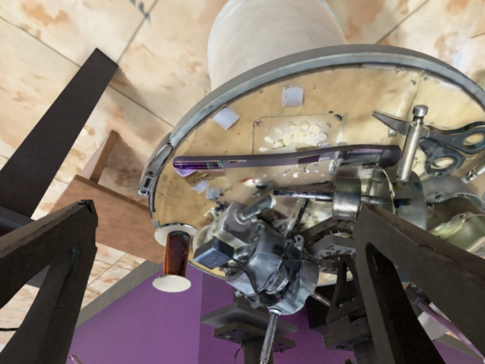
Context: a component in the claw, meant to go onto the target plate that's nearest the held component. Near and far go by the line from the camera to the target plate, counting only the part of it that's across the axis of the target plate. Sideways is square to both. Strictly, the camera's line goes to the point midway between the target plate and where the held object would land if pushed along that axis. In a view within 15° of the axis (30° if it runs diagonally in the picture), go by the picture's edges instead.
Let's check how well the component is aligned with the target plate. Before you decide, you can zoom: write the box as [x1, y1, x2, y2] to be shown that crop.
[250, 150, 430, 330]
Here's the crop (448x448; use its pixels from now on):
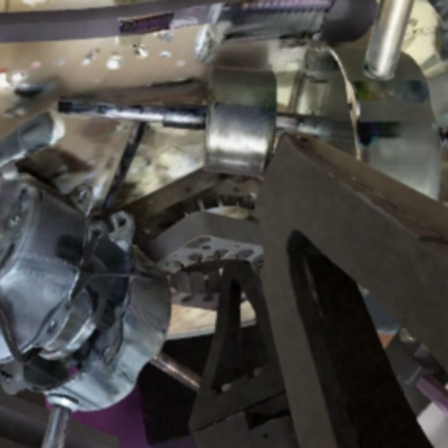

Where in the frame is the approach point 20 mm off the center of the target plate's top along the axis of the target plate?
(228, 265)

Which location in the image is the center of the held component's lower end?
(208, 254)

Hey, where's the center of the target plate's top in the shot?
(217, 230)

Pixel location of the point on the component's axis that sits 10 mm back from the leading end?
(212, 273)

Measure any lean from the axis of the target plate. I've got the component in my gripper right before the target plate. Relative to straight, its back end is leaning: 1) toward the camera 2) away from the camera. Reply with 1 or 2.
2

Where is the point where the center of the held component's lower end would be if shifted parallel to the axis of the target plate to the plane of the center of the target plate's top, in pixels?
(203, 237)

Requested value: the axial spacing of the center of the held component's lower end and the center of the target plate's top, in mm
10

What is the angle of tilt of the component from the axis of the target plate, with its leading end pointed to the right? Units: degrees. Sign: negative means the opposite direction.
3.4

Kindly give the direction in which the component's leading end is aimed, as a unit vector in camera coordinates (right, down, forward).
[-0.02, -0.79, 0.62]

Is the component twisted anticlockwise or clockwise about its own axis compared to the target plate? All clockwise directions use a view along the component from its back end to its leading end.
anticlockwise

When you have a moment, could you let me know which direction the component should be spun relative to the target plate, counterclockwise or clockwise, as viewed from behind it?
Clockwise

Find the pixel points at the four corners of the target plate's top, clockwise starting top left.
(114, 232), (249, 167), (317, 228), (190, 281)

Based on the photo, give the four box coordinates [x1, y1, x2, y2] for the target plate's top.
[114, 167, 317, 281]

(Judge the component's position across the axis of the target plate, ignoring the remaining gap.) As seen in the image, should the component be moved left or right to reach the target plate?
Right
